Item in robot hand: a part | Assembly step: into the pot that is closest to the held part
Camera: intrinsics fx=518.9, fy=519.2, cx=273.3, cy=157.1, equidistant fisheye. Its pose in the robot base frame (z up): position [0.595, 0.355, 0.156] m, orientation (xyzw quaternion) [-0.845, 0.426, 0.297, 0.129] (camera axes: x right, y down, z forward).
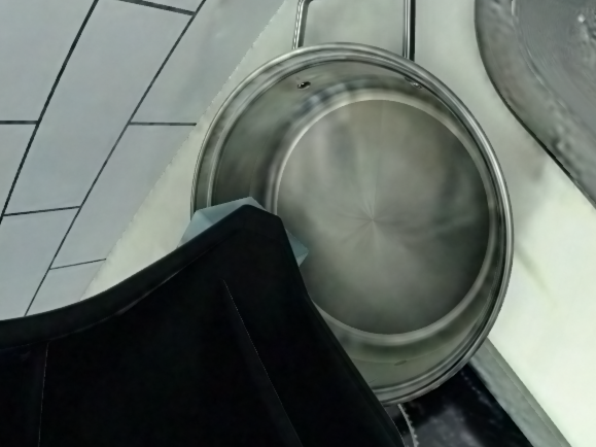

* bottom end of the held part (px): [260, 253]
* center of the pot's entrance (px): [321, 234]
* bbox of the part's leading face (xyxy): [215, 194, 311, 309]
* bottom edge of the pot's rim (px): [370, 403]
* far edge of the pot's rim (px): [201, 267]
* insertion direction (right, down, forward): [0.61, -0.04, 0.79]
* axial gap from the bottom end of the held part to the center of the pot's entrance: 2.3 mm
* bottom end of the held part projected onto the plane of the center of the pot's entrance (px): [265, 251]
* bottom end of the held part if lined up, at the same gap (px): [317, 235]
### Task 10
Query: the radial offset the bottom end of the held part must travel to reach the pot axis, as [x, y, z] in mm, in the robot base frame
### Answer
[17.0, -11.2, 0.0]
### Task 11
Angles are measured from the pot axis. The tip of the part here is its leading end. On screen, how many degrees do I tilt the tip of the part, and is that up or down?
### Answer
5°, down
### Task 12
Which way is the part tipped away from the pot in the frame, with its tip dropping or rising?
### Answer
rising
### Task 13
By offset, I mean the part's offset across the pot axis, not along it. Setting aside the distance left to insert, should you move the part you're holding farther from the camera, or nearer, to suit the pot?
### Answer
Nearer
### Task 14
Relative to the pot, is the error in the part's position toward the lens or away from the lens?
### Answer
Away from the lens
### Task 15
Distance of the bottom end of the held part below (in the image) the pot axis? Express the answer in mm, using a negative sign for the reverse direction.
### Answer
0.3
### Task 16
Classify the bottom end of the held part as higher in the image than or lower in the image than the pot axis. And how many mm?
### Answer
lower, 0.3 mm
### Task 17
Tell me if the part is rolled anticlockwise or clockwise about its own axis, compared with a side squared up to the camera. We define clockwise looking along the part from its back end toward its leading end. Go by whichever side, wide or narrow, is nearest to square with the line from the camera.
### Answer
anticlockwise
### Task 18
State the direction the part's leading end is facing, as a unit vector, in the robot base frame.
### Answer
[0.02, 0.09, -1.00]
